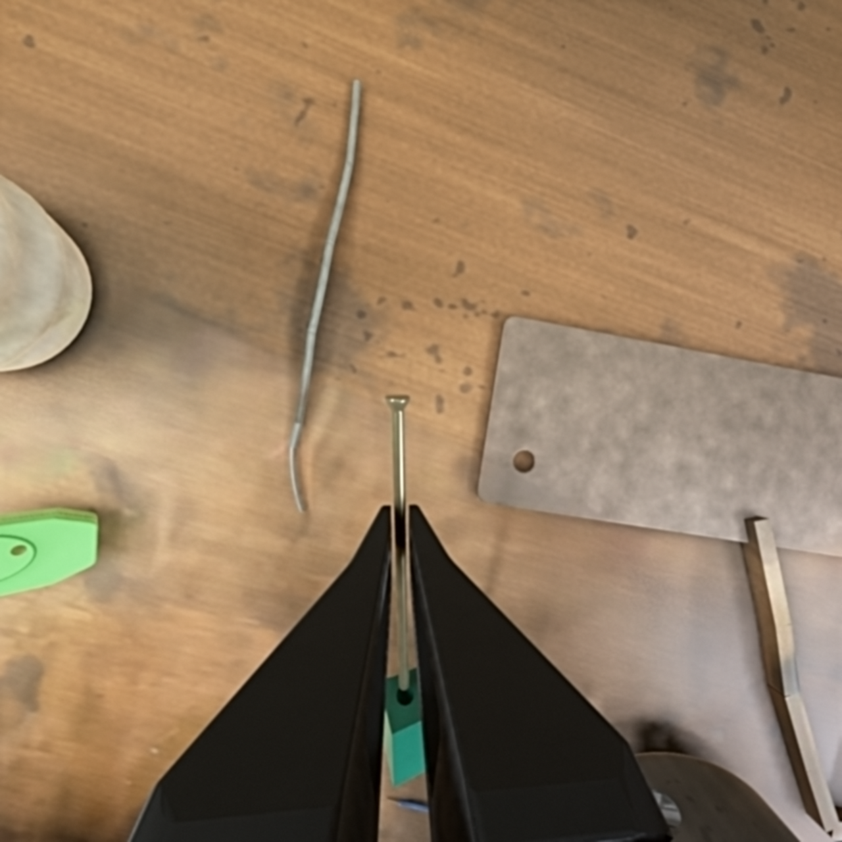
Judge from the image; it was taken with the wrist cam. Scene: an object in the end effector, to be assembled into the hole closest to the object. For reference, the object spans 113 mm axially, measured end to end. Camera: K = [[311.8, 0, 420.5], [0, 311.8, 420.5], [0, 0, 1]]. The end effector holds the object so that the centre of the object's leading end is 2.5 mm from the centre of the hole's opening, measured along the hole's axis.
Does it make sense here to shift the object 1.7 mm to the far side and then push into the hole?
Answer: No. That move goes the wrong way. Tilt the object's back end 2° to the near side, pivoting on its leading end. Shift the object 1.7 mm to the near side. Then slide it straight in.
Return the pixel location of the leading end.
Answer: (404, 685)
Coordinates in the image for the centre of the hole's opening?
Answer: (405, 695)
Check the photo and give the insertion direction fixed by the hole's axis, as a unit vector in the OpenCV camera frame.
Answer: [0.00, 0.96, 0.28]
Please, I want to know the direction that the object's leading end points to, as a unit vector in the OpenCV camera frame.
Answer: [0.01, 0.97, 0.23]
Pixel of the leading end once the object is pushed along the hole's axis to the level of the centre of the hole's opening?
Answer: (404, 690)
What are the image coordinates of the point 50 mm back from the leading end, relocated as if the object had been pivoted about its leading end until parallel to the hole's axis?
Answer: (402, 579)
